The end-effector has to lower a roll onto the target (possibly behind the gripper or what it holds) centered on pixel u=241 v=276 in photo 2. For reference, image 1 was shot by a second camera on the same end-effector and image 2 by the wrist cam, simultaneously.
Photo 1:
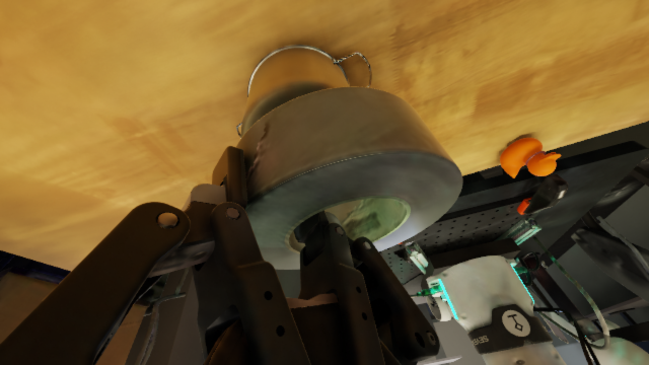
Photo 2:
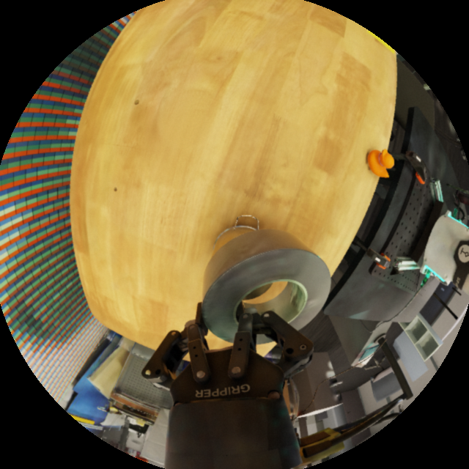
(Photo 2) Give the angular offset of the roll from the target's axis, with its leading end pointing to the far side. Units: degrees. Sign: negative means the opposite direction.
-1
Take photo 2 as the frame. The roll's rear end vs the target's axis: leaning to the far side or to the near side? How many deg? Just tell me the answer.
1 degree to the far side
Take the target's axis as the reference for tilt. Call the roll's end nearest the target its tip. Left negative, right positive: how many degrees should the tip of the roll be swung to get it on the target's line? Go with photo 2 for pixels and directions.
9°
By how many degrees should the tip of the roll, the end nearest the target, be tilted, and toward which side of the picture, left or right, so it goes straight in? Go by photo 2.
9° to the right
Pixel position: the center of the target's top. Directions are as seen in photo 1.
x=305, y=144
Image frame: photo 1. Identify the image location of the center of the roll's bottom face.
x=331, y=174
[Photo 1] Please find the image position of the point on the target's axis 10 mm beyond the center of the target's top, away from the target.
x=306, y=153
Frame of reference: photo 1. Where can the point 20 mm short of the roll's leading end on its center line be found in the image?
x=337, y=196
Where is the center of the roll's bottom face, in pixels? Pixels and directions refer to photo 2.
x=260, y=282
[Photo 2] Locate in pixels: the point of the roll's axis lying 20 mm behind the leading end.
x=265, y=293
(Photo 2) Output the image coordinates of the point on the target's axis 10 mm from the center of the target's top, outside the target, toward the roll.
x=241, y=281
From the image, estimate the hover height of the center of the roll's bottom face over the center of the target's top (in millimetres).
16.2
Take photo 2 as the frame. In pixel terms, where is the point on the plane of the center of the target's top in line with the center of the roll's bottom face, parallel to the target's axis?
x=259, y=274
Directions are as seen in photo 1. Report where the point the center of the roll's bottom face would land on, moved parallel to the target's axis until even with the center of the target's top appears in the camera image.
x=328, y=160
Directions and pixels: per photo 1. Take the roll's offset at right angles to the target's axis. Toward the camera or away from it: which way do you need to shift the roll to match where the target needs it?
Toward
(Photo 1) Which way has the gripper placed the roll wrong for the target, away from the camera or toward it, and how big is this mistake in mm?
Away from the camera, 18.7 mm.
